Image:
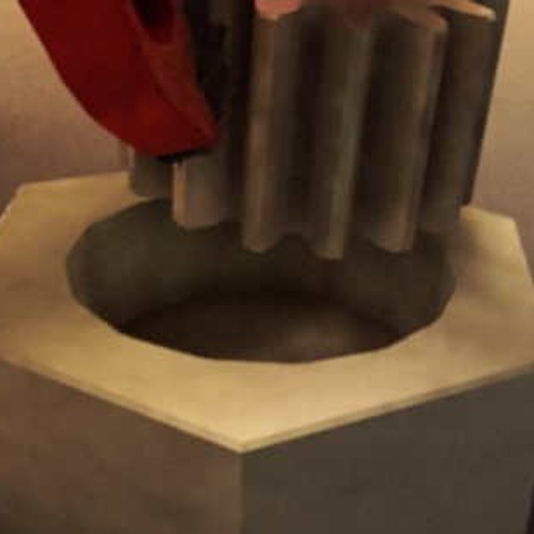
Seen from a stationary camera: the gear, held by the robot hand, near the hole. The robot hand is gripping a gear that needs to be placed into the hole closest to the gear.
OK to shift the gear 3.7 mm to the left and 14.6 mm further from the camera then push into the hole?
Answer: No. That move goes the wrong way. Tilt the gear's top 3.0 degrees to the left and 2.9 degrees further from the camera, pivoting on its lower end. Move the gear 3.7 mm to the left and 14.6 mm nearer to the camera. Then push it straight in.
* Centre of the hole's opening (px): [265, 264]
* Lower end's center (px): [299, 173]
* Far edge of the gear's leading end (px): [300, 107]
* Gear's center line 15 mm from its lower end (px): [311, 53]
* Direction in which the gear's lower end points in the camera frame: [-0.17, 0.80, 0.58]
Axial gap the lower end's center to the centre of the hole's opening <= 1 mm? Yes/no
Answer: No
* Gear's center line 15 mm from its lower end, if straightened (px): [304, 50]
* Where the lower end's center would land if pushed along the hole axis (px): [298, 213]
